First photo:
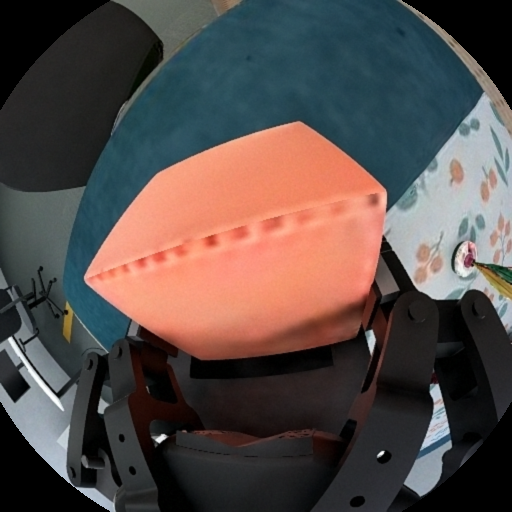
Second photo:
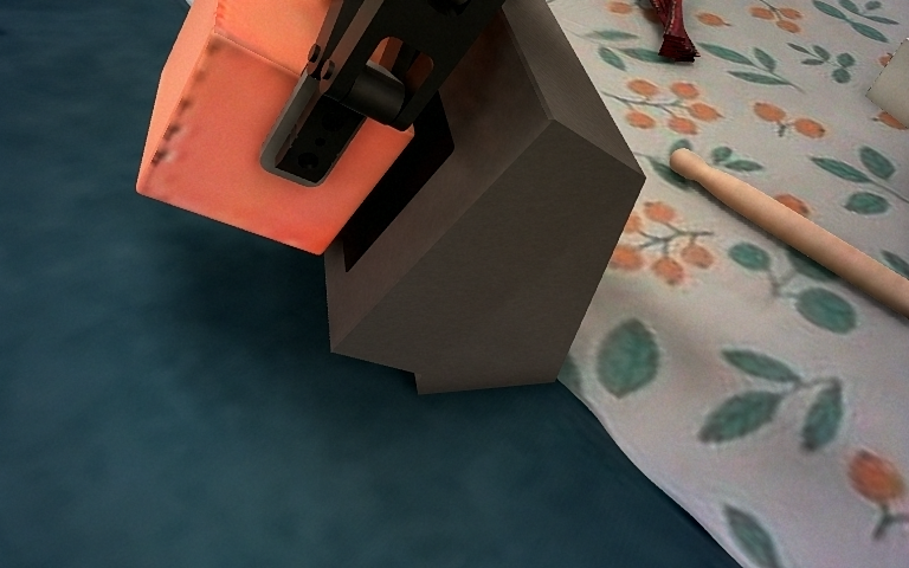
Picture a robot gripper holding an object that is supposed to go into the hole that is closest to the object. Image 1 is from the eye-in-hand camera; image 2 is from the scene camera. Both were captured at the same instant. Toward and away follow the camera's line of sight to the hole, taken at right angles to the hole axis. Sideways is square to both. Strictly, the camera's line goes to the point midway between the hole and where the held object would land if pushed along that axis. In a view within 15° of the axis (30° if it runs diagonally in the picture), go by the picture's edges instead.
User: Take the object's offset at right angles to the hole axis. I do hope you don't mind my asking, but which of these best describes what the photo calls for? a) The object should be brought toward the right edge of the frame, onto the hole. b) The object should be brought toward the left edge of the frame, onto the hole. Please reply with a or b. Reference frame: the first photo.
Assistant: b
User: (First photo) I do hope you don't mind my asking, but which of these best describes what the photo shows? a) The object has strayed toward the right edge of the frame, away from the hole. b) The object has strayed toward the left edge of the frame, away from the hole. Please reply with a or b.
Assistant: a
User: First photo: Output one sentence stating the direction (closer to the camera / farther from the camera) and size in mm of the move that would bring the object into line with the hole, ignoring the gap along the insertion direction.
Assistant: Move it 1.8 mm closer to the camera.
